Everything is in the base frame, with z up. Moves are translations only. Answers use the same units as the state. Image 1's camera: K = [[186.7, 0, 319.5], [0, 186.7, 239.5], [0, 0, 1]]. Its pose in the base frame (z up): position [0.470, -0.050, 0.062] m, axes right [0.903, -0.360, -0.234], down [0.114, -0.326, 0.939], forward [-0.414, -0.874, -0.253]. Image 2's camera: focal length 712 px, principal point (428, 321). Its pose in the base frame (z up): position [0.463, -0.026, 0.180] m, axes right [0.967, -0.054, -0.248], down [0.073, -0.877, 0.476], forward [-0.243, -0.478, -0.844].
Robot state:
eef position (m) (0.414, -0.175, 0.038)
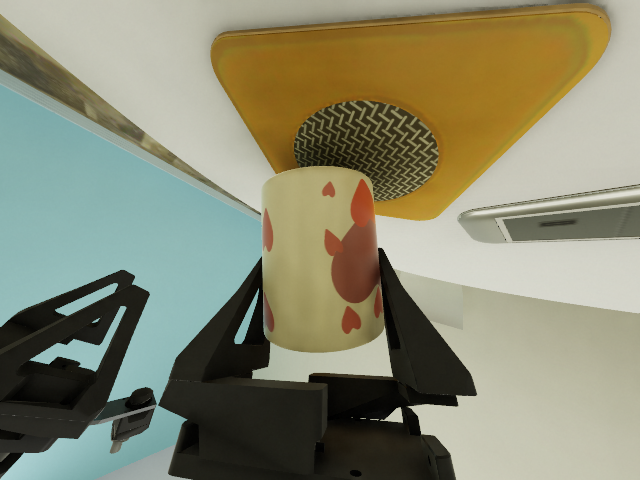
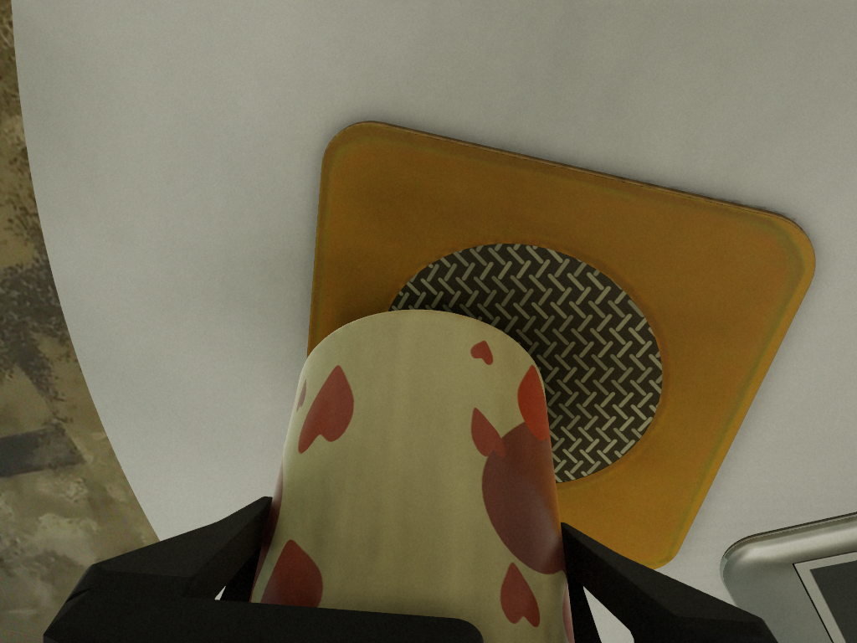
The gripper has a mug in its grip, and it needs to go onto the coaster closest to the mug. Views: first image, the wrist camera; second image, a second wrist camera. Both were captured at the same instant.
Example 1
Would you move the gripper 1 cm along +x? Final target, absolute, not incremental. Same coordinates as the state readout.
(0.424, -0.175, 0.038)
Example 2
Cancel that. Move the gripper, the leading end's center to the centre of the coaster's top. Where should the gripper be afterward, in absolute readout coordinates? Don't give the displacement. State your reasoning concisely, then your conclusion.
Now at (0.414, -0.175, 0.038)
Move by (0.028, -0.004, -0.021)
x: 0.414 + 0.028 = 0.442
y: -0.175 - 0.004 = -0.179
z: 0.038 - 0.021 = 0.017
Answer: (0.442, -0.179, 0.017)
